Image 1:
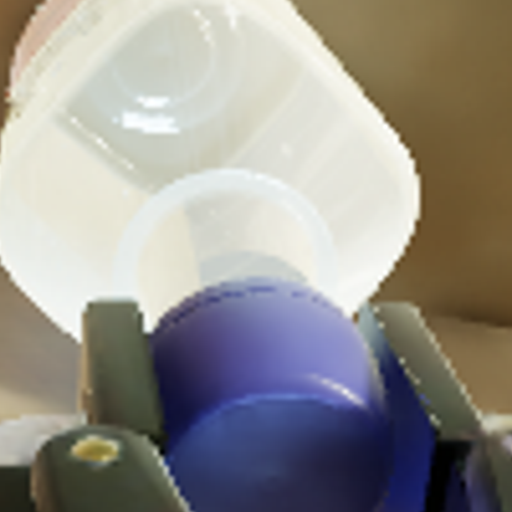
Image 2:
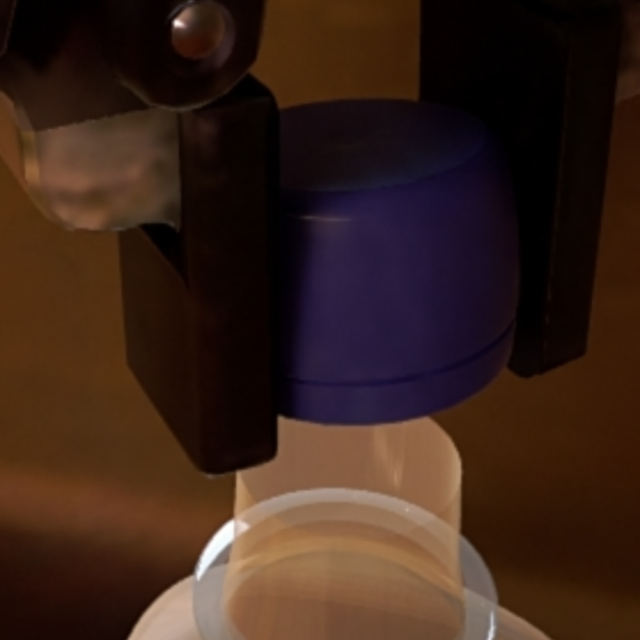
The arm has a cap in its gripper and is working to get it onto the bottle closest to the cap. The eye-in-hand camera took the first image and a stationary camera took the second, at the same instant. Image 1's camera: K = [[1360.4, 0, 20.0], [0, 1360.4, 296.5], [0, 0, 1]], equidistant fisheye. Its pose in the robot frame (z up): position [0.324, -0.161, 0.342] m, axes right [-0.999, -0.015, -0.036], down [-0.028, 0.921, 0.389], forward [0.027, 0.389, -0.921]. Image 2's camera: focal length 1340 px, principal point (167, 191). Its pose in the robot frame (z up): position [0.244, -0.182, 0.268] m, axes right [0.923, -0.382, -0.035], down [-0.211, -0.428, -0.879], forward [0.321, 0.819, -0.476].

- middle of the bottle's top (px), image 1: (240, 331)
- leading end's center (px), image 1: (249, 373)
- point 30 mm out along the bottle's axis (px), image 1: (269, 440)
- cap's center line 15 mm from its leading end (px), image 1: (264, 447)
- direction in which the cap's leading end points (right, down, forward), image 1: [0.02, -0.52, 0.85]
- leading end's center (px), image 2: (359, 350)
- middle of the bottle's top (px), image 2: (348, 460)
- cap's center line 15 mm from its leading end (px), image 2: (350, 209)
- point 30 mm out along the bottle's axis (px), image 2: (357, 205)
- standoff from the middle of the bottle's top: 14 mm
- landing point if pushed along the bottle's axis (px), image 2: (355, 462)
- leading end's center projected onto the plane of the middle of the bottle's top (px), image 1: (237, 327)
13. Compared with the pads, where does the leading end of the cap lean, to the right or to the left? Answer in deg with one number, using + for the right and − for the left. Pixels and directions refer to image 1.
0
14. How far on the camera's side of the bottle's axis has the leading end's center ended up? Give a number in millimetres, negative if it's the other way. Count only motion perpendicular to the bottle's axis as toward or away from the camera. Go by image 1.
1
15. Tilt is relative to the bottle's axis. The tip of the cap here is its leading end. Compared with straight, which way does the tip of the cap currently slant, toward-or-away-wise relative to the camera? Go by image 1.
Toward the camera
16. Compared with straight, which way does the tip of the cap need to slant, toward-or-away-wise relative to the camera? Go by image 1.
Away from the camera
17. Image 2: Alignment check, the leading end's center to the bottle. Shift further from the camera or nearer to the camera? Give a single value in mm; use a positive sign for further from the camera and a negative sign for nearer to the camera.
0
